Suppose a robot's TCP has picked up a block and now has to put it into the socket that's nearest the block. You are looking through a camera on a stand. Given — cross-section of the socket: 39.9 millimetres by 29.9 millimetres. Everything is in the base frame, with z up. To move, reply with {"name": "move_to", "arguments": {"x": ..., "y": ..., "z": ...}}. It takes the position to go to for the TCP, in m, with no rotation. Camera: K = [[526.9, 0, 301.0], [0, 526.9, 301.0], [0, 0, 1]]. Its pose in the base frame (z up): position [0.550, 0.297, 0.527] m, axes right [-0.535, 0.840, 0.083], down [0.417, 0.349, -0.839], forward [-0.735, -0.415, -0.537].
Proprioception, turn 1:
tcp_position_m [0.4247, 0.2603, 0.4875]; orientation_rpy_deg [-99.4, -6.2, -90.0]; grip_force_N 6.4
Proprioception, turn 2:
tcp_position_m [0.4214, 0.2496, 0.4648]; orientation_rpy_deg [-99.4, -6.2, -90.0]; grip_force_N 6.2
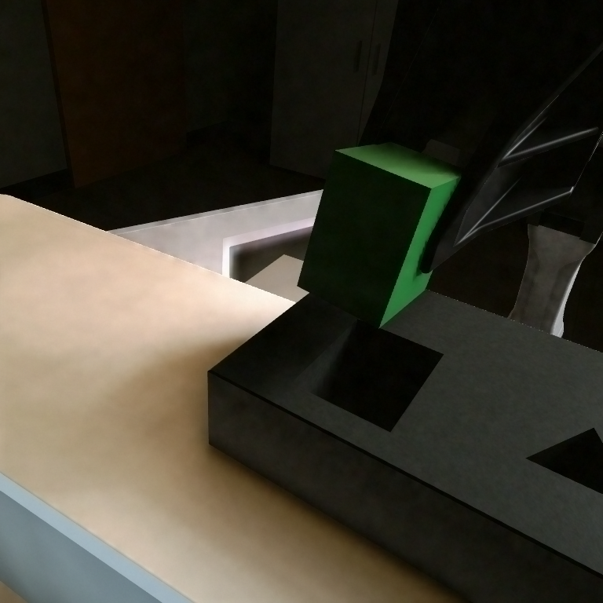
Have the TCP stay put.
{"name": "move_to", "arguments": {"x": 0.4214, "y": 0.2496, "z": 0.4648}}
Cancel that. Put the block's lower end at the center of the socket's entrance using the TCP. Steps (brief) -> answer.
Now at [0.4214, 0.2496, 0.4648]
Move by [0.0122, 0.0112, -0.0170]
x: 0.4214 + 0.0122 = 0.4336
y: 0.2496 + 0.0112 = 0.2608
z: 0.4648 - 0.0170 = 0.4478
Answer: {"name": "move_to", "arguments": {"x": 0.4336, "y": 0.2608, "z": 0.4478}}
